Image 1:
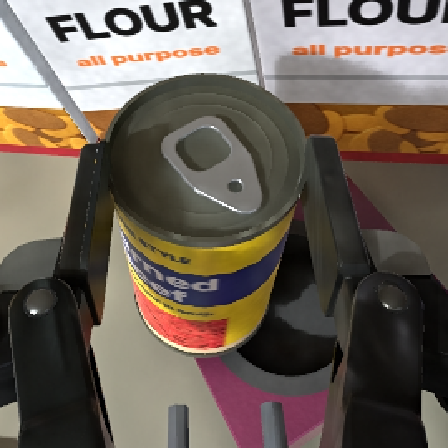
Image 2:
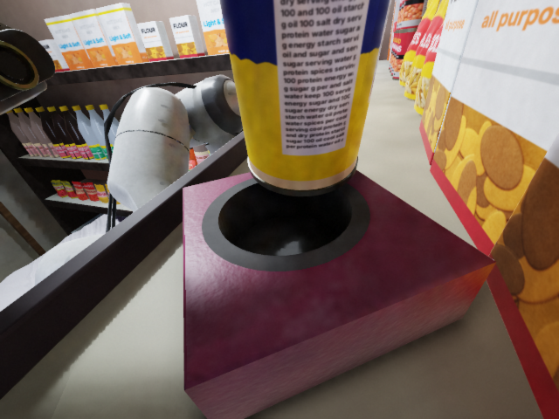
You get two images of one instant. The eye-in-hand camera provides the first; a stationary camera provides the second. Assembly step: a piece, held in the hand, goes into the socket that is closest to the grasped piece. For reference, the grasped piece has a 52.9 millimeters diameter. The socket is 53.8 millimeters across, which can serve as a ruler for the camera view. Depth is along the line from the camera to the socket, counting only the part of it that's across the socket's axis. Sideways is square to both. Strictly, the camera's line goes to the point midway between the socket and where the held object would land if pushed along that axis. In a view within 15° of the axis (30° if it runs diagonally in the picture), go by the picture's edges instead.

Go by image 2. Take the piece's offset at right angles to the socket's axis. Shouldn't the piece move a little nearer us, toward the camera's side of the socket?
Yes
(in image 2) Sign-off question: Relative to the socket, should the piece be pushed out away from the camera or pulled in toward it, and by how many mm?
In toward the camera, 30.5 mm
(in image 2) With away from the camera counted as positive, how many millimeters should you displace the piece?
-30.5 mm
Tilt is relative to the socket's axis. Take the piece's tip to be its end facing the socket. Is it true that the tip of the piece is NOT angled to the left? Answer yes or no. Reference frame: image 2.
no
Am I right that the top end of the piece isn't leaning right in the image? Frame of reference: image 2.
No
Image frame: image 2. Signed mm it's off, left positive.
-9.4 mm
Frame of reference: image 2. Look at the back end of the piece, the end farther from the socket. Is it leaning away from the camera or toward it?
Toward it
